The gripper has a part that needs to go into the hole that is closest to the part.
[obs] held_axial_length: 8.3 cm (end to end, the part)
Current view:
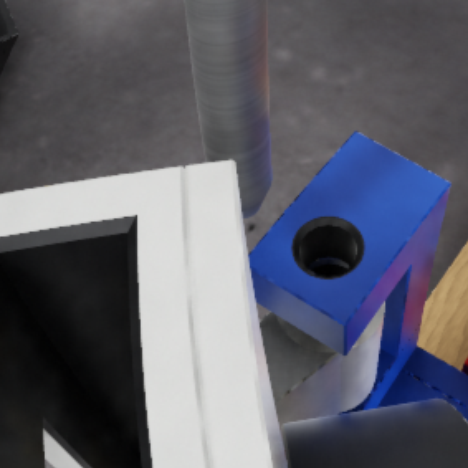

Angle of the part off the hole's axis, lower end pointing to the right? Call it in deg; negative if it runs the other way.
-0.7
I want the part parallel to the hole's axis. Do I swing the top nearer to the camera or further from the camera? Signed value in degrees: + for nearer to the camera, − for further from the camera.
-0.9
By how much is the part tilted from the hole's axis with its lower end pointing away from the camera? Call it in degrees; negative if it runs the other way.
+0.9
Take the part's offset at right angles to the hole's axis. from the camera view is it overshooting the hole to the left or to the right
to the left
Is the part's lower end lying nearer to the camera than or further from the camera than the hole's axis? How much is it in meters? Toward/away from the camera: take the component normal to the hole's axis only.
Nearer, 0.001 m
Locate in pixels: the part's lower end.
(243, 204)
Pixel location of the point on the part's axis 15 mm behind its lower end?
(234, 118)
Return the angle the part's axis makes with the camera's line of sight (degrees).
34.3°
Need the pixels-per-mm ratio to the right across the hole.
7.8
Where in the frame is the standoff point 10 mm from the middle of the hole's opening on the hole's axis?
(328, 202)
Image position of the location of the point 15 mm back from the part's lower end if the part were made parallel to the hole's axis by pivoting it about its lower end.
(232, 116)
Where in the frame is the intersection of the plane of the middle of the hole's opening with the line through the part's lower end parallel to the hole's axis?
(251, 257)
